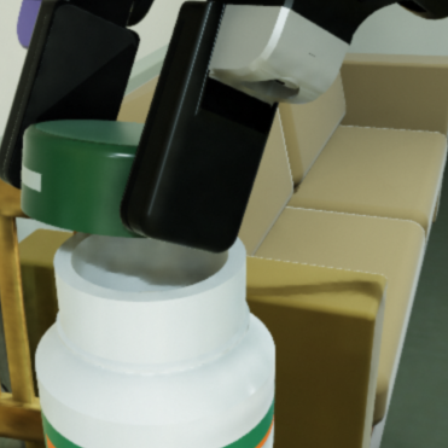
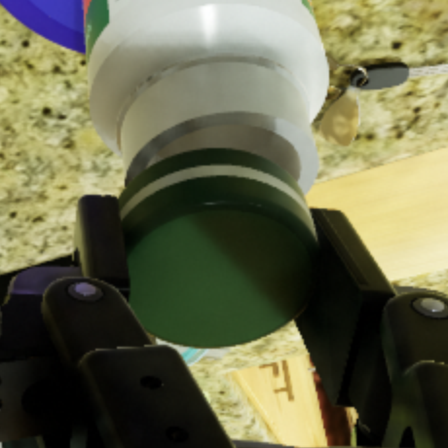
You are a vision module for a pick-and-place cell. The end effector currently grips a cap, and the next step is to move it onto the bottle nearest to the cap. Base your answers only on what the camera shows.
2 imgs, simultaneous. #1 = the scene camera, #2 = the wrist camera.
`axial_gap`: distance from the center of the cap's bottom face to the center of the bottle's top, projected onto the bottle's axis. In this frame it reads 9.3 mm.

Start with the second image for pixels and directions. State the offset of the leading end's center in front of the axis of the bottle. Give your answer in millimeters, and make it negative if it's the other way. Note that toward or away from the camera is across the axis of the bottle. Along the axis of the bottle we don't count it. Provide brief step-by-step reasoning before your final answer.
The second image: leading end at [207, 228], bottle at [220, 179]
The first image: leading end at [121, 211], bottle at [149, 253]
Let g be the gap along the axis, d the offset away from the second image's camera, and s the offset to the right in the second image
s ≈ -3.9 mm
In the second image it looks 9.0 mm out along the axis: 0.78 g + 0.63 d + 0.01 s = 9.0
In the first image it looks 8.3 mm out along the axis: 0.89 g - 0.36 d - 0.27 s = 8.3
Solving: g = 9.3 mm, d = 2.8 mm
Answer: -2.8
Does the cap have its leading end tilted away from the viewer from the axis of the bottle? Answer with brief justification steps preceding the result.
If it were straight, the cap would be seen about 54° from end-on
It's seen about 41° from end-on
Its tail end leans 54 - 41 = 13° toward the viewer, so its leading end points away from the viewer
Answer: yes
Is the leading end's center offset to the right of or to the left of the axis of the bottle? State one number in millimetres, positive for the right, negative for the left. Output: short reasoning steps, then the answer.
Leading end at [207, 228], bottle at [220, 179]
Gap along the axis ≈ 9.3 mm
Pushed straight on, it lands at [202, 191]
Its miss has a component of 20.1 px to the left
Scale that way ≈ 5.13 px/mm
Offset = 20.1 / 5.13 = 3.9 mm
Answer: -3.9
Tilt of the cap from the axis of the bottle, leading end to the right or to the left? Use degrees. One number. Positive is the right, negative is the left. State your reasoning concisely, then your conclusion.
Leading end at [207, 228]
10 mm back along its center line: [212, 263]
If it were straight, that would be at [213, 271]
The difference has a component of 0.0 px to the left
At about 5.45 px/mm, that's 0.0 / 5.45 = 0.0 mm
Its tail end leans asin(0.0 / 10) = 0° that way
Answer: 0
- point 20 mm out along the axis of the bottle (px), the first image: [144, 156]
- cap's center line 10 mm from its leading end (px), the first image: [125, 159]
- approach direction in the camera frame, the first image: [0.06, 0.89, 0.45]
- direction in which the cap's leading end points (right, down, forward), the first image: [-0.08, 0.96, 0.28]
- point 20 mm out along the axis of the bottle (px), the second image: [234, 262]
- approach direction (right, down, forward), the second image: [-0.01, -0.81, 0.59]
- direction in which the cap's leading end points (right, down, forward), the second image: [0.05, -0.66, 0.75]
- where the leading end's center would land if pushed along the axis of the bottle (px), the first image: [124, 254]
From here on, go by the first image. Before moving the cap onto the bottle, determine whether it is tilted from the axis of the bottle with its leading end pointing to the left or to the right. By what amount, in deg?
8° left
